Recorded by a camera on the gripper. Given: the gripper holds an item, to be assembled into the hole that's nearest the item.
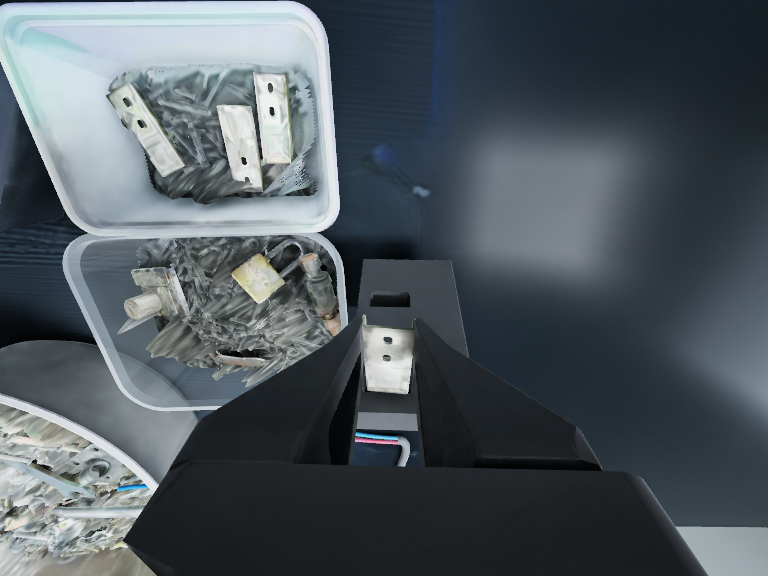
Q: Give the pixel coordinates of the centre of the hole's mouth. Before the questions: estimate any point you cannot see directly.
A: (387, 379)
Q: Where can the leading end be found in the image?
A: (388, 385)
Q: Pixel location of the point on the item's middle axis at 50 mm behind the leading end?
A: (388, 327)
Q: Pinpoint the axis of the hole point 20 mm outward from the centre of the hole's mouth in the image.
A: (387, 359)
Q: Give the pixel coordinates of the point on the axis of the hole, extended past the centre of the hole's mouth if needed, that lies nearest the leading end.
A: (387, 377)
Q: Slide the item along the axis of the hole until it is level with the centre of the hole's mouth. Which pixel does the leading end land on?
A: (388, 387)
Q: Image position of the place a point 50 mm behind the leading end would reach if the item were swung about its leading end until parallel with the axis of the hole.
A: (388, 325)
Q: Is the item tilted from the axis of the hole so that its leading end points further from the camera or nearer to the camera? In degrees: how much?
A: Further, 1°
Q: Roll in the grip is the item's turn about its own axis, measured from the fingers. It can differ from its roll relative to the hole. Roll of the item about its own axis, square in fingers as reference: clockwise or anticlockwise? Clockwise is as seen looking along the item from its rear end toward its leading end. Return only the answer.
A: Clockwise
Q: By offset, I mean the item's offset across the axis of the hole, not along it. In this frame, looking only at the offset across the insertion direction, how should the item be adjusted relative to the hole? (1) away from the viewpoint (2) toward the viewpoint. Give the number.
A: 1
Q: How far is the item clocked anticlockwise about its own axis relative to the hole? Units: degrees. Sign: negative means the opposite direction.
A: -4
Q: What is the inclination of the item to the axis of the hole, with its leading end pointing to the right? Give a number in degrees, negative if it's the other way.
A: 0
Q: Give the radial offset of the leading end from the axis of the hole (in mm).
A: 5 mm
